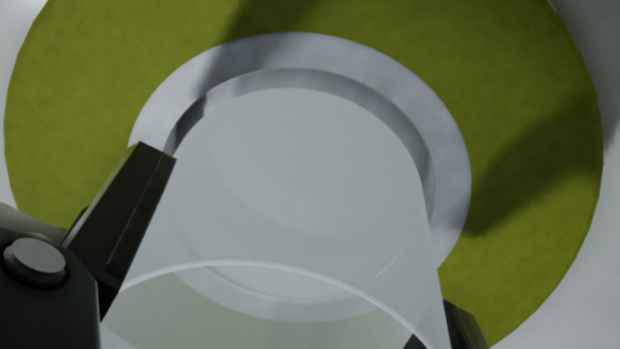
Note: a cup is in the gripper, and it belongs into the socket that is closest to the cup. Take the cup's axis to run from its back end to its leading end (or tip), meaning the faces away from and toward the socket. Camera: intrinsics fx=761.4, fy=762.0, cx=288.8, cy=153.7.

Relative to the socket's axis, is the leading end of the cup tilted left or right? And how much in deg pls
Right, 2 degrees
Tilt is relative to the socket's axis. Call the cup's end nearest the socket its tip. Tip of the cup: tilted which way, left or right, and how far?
2° to the right
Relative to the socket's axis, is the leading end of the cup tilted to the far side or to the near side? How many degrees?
Far side, 2 degrees
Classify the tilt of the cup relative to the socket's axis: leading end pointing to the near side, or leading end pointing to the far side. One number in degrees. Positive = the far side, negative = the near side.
+2
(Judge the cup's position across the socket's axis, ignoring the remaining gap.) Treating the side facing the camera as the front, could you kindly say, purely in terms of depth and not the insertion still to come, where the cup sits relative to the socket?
In front of it
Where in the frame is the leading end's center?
(294, 202)
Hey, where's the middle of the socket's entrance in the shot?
(295, 194)
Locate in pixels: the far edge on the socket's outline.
(283, 298)
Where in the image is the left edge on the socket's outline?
(158, 177)
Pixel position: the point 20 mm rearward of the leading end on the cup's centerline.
(281, 274)
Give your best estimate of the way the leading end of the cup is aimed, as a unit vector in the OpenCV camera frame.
[0.10, -0.47, 0.87]
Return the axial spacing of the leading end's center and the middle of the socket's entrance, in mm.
5.9 mm
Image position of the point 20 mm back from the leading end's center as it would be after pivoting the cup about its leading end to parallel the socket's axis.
(285, 279)
